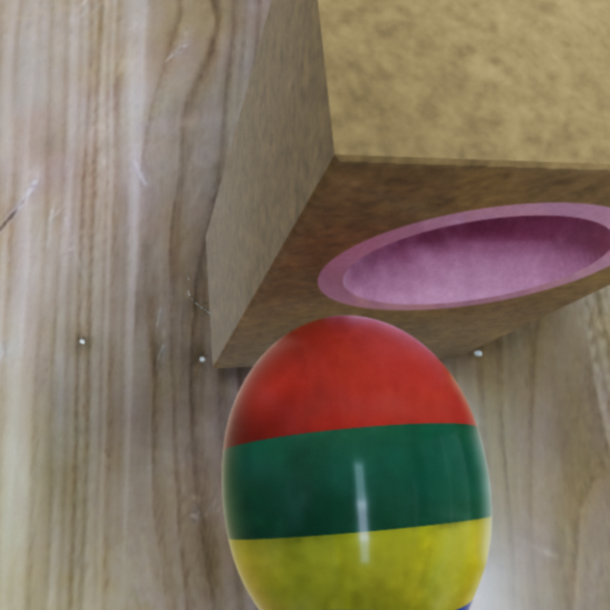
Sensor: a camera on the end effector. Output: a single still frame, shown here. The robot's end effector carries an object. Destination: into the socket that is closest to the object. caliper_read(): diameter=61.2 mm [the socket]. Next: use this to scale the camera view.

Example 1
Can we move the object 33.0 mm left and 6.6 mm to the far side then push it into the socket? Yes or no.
No. That move goes the wrong way. Shift the object 33.0 mm right and 6.6 mm to the far side. Then guide it straight in.
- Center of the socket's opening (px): [473, 267]
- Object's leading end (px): [334, 318]
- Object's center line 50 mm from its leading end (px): [361, 548]
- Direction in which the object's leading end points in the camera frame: [-0.10, -0.96, 0.24]
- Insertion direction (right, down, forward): [-0.09, -0.96, 0.26]
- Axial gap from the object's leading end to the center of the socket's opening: 9.6 mm
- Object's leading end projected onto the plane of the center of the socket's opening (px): [330, 278]
